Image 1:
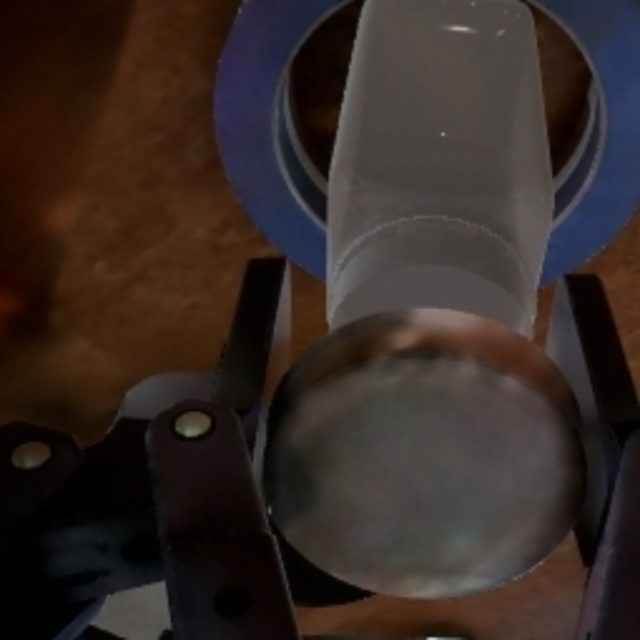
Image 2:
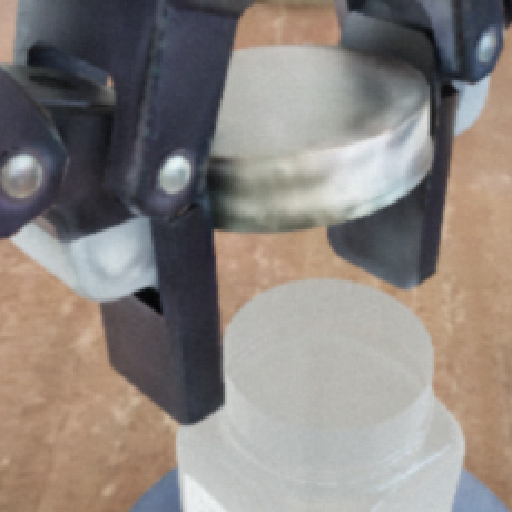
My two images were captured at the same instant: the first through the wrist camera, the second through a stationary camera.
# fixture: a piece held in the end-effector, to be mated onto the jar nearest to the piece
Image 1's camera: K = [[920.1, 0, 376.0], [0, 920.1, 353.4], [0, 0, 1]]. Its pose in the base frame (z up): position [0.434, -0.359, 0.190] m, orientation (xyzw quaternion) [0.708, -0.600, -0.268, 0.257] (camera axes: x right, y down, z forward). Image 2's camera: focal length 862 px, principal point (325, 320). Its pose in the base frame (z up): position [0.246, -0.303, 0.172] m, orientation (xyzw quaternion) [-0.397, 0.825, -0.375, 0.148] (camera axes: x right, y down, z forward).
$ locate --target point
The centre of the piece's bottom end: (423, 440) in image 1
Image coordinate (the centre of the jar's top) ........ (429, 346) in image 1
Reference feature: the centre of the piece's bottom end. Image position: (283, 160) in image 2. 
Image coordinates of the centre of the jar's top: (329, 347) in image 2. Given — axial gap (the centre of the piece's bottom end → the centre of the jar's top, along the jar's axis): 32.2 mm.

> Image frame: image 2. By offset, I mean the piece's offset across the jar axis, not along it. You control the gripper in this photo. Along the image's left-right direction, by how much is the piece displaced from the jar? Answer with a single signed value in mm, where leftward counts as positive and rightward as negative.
+9 mm
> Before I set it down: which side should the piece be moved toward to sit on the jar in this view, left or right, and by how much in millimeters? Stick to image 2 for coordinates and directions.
Right, 9 millimeters
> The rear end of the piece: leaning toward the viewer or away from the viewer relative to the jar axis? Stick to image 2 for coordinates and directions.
away
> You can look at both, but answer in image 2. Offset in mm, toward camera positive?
-7 mm
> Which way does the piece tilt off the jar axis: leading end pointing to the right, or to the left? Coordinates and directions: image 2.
right
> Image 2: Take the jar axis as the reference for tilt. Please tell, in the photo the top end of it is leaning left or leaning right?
left
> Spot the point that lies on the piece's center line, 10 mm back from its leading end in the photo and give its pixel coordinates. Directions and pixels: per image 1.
(422, 487)
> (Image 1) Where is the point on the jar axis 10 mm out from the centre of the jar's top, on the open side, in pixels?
(428, 386)
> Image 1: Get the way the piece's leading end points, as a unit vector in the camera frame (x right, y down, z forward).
[0.06, -0.56, 0.83]
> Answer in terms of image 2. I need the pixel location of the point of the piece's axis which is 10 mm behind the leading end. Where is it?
(277, 96)
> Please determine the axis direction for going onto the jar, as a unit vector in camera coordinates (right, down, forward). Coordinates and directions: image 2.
[-0.05, 0.74, 0.67]
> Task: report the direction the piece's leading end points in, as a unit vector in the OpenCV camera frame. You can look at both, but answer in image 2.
[0.06, 0.81, 0.58]
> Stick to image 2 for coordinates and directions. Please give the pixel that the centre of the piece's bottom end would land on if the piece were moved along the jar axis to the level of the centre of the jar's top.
(279, 316)
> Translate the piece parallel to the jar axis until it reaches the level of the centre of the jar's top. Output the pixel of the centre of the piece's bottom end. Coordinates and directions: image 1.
(429, 297)
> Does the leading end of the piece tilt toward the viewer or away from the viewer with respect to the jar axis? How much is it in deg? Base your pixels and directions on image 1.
away, 9.4°
